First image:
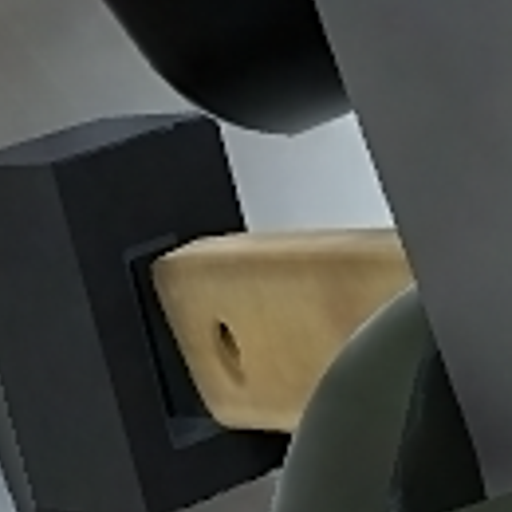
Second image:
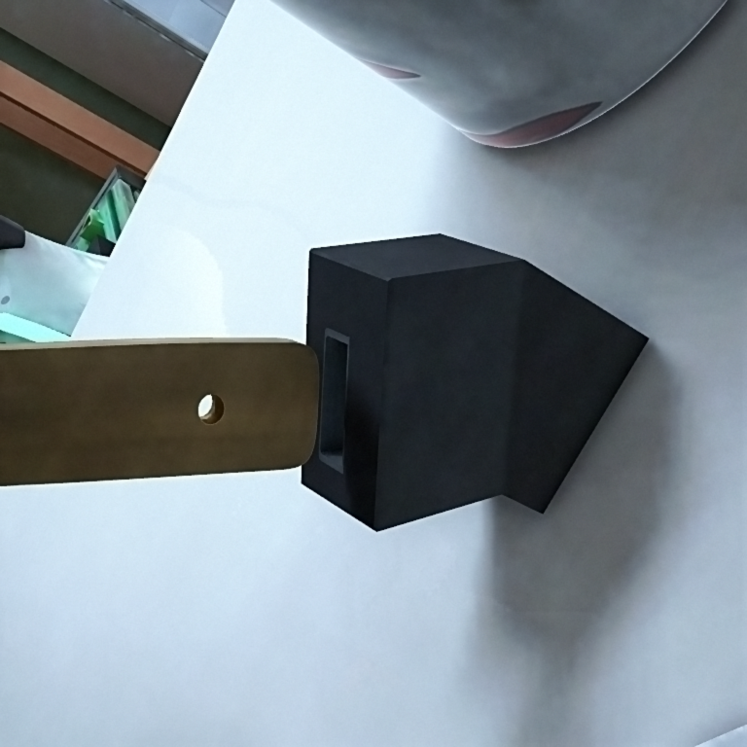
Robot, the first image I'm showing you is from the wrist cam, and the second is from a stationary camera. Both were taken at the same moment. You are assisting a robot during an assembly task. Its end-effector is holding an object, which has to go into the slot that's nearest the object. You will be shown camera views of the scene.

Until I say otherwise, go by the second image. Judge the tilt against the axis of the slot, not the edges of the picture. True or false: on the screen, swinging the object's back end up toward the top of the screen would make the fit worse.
True

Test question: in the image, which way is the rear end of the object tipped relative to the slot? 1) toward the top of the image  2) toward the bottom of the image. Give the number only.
1

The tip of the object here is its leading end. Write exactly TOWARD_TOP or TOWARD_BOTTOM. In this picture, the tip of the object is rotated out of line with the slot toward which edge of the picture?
TOWARD_BOTTOM

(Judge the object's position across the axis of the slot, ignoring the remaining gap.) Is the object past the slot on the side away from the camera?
No

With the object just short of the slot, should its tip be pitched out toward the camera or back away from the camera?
Back away from the camera

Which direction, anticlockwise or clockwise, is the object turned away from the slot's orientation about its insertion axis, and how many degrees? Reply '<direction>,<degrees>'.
anticlockwise,7
